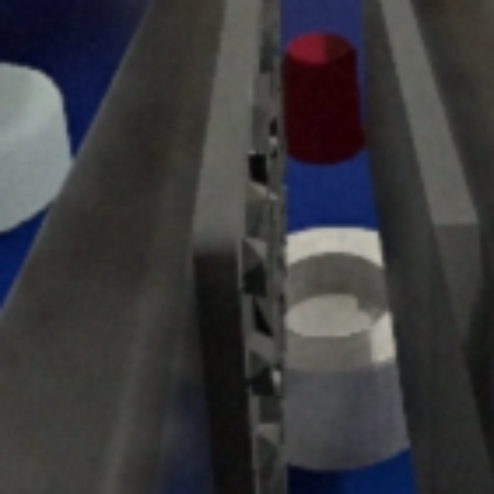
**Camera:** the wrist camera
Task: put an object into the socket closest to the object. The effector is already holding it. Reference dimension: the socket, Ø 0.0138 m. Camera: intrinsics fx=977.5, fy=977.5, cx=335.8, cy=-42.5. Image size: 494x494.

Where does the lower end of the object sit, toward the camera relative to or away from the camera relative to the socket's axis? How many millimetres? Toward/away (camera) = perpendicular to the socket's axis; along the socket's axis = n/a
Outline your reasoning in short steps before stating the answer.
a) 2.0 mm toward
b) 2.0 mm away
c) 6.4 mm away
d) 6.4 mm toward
Leading end at (323, 141), socket at (330, 292)
Gap along the axis ≈ 22.8 mm
Pushed straight in, it lands at (335, 333)
Its miss has a component of 41.6 px toward the camera
Scale that way ≈ 6.46 px/mm
Offset = 41.6 / 6.46 = 6.4 mm
So: d
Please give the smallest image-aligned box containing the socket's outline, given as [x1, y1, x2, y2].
[267, 252, 394, 337]
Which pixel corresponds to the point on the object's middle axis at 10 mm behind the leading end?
(319, 47)
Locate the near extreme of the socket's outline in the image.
(333, 337)
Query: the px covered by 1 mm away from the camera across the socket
6.1
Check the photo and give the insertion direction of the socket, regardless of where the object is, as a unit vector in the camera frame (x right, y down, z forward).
[0.05, 0.94, 0.35]
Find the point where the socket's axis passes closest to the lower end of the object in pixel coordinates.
(318, 108)
